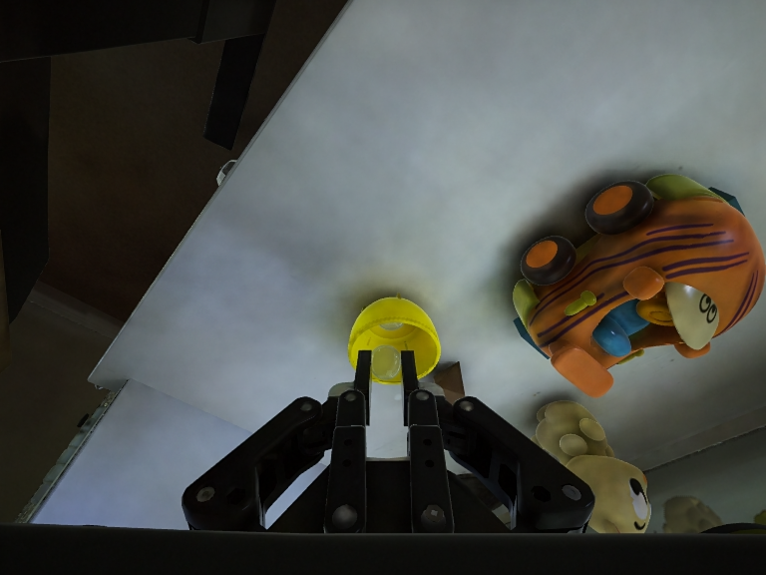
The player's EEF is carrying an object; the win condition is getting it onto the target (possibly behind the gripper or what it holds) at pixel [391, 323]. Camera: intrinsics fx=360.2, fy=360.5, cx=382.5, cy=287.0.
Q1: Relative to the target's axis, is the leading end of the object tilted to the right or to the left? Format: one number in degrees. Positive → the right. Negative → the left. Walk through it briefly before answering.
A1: Leading end at (385, 360)
10 mm back along its center line: (385, 367)
If it were straight, that would be at (385, 374)
The difference has a component of 0.2 px to the right
At about 1.82 px/mm, that's 0.2 / 1.82 = 0.1 mm
Its back end leans asin(0.1 / 10) = 1° that way, so its leading end points to the left
Final answer: -1

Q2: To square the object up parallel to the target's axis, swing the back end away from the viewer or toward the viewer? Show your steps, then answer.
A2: If it were straight, the object would be seen about 47° from end-on
It's seen about 21° from end-on
Its back end leans 47 - 21 = 26° toward the viewer, so its leading end points away from the viewer
Final answer: away

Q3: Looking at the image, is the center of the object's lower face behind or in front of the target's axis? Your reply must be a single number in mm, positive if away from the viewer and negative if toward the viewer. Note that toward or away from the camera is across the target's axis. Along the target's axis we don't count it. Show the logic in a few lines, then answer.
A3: Leading end at (385, 360), target at (391, 323)
Gap along the axis ≈ 39.5 mm
Pushed straight on, it lands at (383, 316)
Its miss has a component of 7.5 px toward the viewer
Scale that way ≈ 1.13 px/mm
Offset = 7.5 / 1.13 = 6.6 mm
Final answer: -6.6

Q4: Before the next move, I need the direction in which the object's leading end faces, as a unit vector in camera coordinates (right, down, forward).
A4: [-0.01, -0.17, 0.99]
